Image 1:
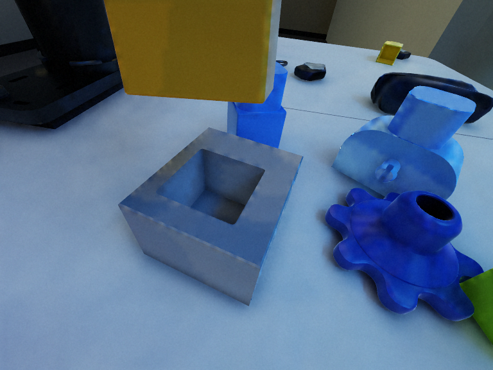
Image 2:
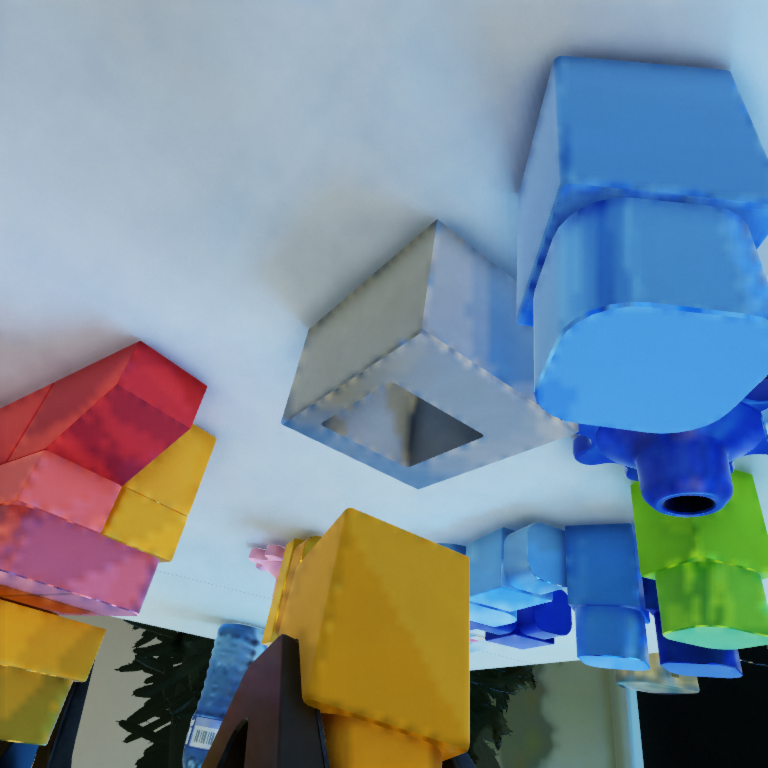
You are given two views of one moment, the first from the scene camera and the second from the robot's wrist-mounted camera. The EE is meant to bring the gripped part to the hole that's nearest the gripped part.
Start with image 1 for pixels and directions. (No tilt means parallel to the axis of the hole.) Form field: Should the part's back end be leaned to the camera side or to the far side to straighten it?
The back end should be leaned 15° to the camera side.

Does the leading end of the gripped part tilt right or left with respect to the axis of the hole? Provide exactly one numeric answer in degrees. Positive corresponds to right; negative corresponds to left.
1

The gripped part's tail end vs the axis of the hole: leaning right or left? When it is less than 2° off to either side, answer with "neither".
neither

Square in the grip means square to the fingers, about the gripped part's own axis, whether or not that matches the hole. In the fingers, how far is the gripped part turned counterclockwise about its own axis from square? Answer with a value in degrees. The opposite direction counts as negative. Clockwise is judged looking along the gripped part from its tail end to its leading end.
10

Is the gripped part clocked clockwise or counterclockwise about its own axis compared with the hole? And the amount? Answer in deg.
Counterclockwise, 12°

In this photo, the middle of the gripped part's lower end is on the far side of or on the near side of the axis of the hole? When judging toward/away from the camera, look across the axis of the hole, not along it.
Near side
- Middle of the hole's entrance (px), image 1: (215, 180)
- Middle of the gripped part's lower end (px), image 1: (212, 91)
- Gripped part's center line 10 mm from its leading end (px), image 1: (211, 47)
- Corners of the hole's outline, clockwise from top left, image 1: (154, 192), (201, 148), (265, 169), (234, 225)
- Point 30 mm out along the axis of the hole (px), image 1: (213, 106)
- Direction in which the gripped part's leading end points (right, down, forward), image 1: [-0.04, 0.87, 0.50]
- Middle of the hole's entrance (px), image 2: (400, 429)
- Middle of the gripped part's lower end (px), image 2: (379, 562)
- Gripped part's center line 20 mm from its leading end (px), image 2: (366, 649)
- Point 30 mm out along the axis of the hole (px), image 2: (383, 539)
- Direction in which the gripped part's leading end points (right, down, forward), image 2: [0.12, -0.65, 0.75]
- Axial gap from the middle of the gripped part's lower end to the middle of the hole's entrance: 34.9 mm
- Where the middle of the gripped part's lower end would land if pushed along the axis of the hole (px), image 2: (399, 433)
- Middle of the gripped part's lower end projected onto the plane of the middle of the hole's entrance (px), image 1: (215, 183)

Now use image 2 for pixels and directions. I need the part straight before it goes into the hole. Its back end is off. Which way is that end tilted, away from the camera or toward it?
Toward the camera.
